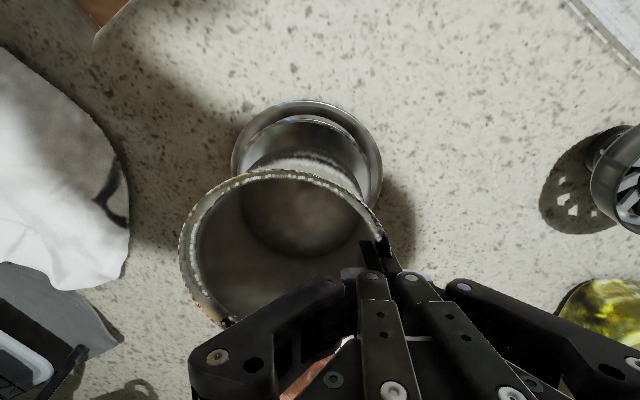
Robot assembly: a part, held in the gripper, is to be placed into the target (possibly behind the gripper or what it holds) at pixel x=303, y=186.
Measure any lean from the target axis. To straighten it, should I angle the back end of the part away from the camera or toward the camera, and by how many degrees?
Away from the camera, 5.3 degrees
